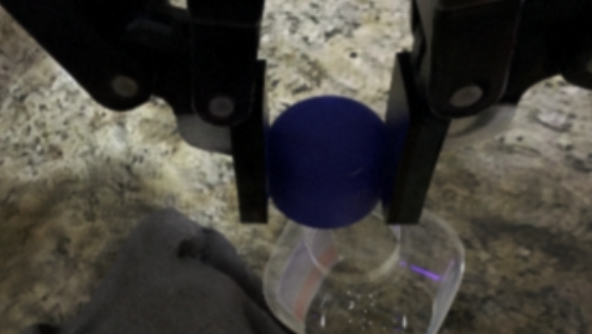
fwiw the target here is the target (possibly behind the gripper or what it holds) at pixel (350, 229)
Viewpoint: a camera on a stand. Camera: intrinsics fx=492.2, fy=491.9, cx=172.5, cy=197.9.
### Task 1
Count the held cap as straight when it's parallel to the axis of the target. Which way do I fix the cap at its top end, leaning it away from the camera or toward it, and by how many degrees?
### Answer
Toward the camera, 7°
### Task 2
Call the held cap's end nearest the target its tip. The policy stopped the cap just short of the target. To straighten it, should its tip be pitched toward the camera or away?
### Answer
Its tip should be pitched away from the camera.
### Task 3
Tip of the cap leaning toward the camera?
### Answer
Yes
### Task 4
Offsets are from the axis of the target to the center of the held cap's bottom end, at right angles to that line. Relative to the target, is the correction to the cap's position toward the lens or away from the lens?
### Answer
Toward the lens
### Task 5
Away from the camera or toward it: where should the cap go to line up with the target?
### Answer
Toward it
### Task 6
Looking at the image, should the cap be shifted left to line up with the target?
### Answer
No
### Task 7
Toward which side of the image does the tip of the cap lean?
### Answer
Left
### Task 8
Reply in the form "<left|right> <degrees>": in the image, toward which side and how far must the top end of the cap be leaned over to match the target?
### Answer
left 8
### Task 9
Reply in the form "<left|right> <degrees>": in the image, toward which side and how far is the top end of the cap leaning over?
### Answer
right 8
